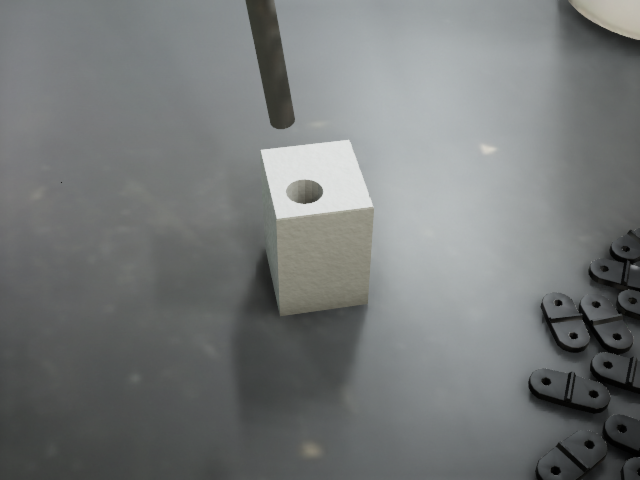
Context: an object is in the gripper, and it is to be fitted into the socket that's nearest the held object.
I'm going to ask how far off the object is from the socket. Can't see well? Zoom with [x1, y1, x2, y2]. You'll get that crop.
[130, 0, 370, 240]
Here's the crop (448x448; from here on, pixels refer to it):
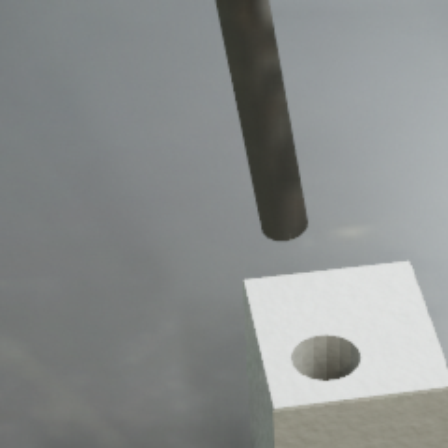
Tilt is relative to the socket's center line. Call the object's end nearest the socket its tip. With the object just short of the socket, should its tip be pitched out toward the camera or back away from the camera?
Out toward the camera
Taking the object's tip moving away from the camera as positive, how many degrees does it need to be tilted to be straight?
-3°
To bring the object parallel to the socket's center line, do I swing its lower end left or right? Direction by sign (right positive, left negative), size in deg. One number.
-7
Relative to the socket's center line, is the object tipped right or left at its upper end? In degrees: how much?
7 deg left
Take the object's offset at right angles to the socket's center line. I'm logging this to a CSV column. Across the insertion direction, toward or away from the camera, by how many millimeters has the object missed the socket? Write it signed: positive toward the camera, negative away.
3.5
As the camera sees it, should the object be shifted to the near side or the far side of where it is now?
the far side
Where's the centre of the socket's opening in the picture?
(325,357)
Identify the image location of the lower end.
(285,228)
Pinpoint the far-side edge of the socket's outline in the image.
(325,334)
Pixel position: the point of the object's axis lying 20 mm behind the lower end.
(263,111)
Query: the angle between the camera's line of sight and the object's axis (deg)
51
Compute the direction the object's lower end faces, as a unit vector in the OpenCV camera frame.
[0.11, 0.67, 0.73]
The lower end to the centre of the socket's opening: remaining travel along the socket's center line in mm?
26.8 mm
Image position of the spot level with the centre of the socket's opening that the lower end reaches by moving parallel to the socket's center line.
(289,373)
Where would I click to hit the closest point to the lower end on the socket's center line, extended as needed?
(324,213)
